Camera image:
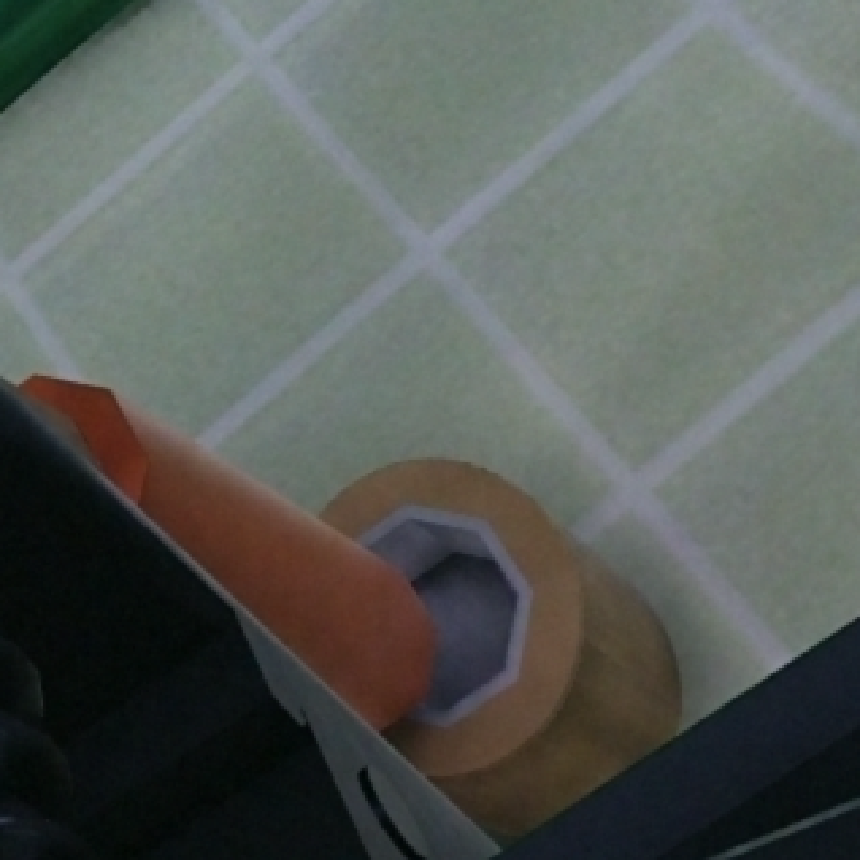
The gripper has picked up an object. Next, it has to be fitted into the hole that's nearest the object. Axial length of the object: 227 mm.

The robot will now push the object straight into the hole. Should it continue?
Not yet. Tilt the object's rear end 3 degrees to the left and 4 degrees toward the top of the picture, pivoting on its leading end. Move the object 6.3 mm to the right and 3.2 mm toward the top of the picture. Then slide it straight in.
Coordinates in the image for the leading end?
[356, 645]
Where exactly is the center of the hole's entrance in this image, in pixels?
[425, 612]
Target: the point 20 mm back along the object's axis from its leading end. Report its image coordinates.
[288, 610]
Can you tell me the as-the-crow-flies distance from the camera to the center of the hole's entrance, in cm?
24.7 cm
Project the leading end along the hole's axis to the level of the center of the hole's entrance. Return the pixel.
[371, 654]
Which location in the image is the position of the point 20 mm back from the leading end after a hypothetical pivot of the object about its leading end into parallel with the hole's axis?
[276, 596]
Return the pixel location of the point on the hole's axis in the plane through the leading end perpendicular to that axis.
[411, 603]
